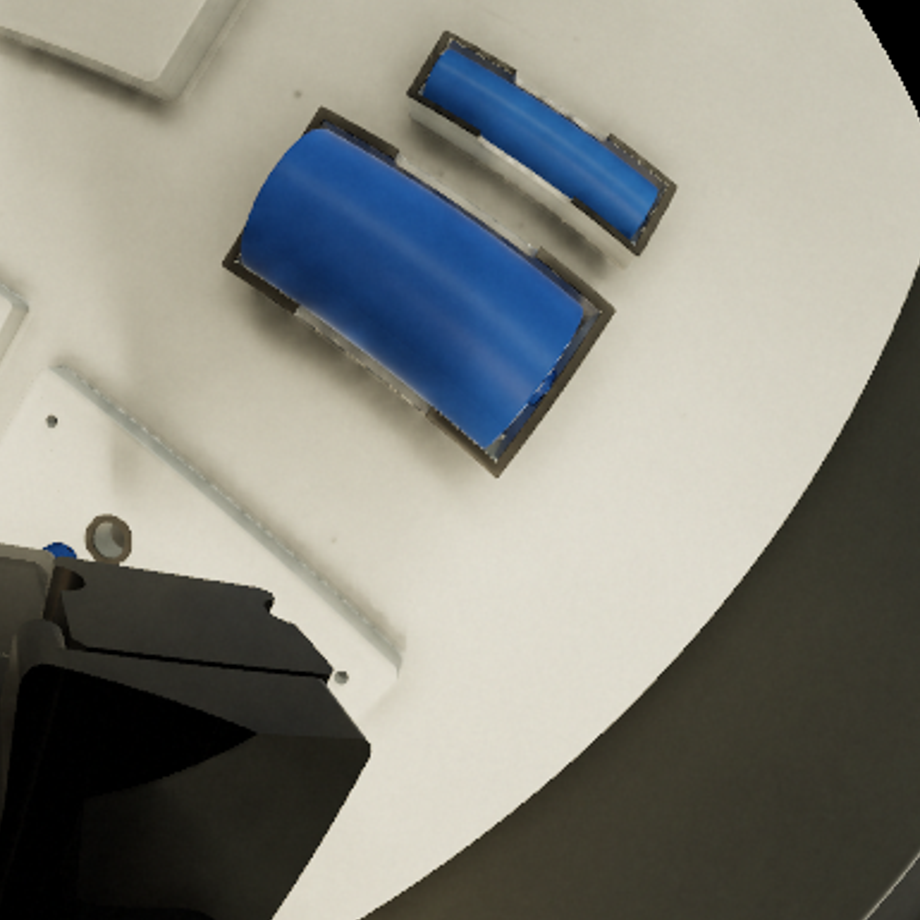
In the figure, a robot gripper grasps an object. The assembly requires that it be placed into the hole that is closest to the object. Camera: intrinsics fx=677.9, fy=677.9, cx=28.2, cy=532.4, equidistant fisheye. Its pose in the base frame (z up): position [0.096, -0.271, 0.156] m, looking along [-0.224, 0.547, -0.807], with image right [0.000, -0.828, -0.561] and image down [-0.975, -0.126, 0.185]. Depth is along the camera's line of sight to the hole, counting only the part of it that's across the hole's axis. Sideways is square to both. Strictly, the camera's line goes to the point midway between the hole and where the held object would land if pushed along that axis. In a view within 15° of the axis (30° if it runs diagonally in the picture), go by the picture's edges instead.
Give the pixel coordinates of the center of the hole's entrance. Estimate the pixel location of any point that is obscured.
(108, 540)

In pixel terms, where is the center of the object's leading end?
(59, 561)

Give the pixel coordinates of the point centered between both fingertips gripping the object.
(7, 592)

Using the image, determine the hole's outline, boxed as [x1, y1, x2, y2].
[92, 522, 124, 558]

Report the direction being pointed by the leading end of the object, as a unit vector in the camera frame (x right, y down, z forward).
[0.42, -0.24, 0.88]

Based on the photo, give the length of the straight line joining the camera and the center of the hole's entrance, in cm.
16.2 cm

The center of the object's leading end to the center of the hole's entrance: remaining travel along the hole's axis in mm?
26.4 mm

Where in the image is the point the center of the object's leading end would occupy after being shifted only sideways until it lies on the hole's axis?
(48, 565)

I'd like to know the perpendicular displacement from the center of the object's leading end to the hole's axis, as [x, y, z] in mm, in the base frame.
[-1.3, 2.7, 0.0]

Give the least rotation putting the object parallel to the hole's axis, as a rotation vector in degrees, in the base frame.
[-10, 2, 0]

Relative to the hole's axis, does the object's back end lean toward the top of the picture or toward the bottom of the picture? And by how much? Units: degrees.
Can't tell exactly from this view: somewhere between 15° up and 17° down. I'd look again from closer, or from another side.

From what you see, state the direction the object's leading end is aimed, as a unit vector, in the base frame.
[0.04, 0.17, -0.99]

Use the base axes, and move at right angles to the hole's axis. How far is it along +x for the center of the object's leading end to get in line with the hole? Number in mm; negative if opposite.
-1.3

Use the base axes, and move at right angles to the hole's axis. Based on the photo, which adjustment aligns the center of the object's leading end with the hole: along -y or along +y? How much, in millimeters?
2.7 mm +y

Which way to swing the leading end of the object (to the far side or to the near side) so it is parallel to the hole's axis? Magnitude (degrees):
Unclear from this view: somewhere between 20° to the near side and 12° to the far side. I'd look again from closer, or from another side.

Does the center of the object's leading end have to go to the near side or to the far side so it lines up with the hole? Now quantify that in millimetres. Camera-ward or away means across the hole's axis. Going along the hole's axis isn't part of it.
3.0 mm to the far side

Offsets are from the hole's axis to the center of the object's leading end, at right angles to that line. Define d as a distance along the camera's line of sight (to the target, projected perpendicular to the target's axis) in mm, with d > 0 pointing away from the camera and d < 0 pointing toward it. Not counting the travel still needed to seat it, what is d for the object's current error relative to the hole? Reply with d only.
-3.0
